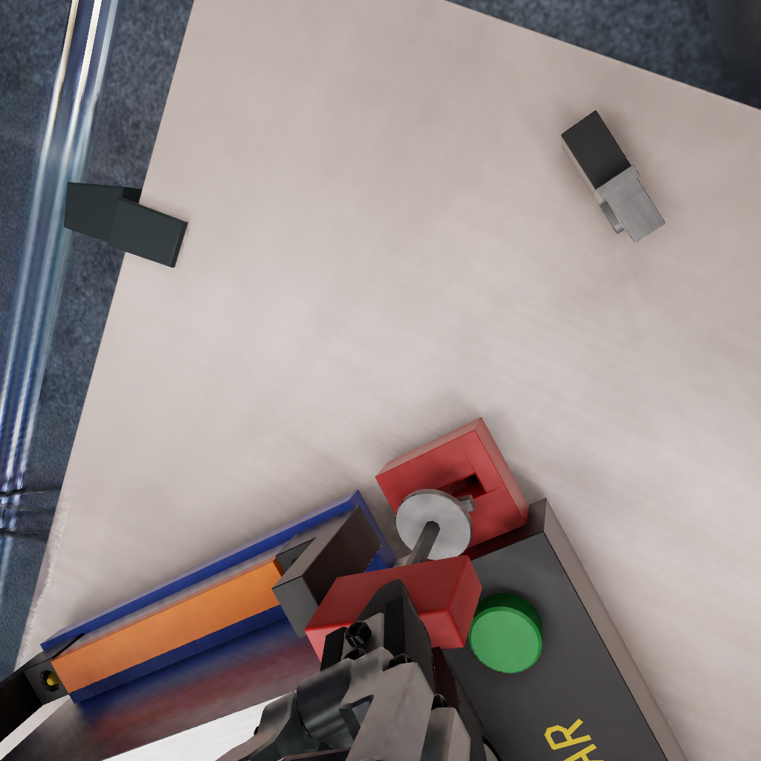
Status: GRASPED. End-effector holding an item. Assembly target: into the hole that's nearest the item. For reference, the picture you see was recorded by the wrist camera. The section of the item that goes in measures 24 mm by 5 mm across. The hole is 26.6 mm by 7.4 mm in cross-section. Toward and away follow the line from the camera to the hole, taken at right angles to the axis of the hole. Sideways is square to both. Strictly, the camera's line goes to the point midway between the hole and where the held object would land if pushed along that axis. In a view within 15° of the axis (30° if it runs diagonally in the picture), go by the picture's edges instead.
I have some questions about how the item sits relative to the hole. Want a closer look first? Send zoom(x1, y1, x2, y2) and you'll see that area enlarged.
zoom(390, 460, 550, 620)
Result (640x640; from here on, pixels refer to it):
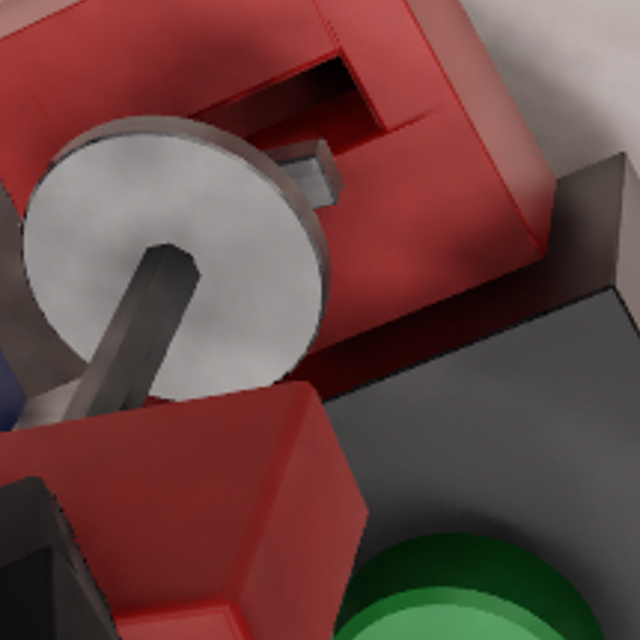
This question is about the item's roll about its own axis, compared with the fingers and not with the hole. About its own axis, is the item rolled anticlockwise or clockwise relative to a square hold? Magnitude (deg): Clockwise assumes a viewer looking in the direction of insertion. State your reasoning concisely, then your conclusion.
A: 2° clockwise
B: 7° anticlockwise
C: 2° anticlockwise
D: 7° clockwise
Across its leading end, its midline runs from [95, 203] to [337, 150]
Square in the fingers, that would run from [102, 216] to [330, 136]
So it's rolled about 7° clockwise
So: D
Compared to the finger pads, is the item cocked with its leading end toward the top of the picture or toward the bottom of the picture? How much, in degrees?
0°
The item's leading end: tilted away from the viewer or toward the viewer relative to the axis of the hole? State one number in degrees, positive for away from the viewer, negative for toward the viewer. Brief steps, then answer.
If it were straight, the item would be seen about 24° from end-on
It's seen about 34° from end-on
Its back end leans 34 - 24 = 10° away from the viewer, so its leading end points toward the viewer
So: -10
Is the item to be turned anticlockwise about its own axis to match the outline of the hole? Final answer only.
Yes
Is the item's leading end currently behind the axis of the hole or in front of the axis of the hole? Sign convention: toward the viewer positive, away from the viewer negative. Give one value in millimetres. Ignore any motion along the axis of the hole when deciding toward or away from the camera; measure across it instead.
-0.2
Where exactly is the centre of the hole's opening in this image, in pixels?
[227, 150]
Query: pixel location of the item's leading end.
[213, 177]
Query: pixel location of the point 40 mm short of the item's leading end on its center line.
[82, 454]
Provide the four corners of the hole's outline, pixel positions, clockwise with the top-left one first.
[79, 170], [339, 53], [381, 130], [120, 244]
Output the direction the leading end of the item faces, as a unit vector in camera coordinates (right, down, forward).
[0.33, -0.35, 0.88]
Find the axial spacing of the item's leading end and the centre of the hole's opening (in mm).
6.2 mm
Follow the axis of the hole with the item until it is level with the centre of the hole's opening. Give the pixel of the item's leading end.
[226, 152]
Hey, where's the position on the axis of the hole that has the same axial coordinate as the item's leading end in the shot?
[215, 176]
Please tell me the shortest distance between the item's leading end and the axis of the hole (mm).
0.2 mm
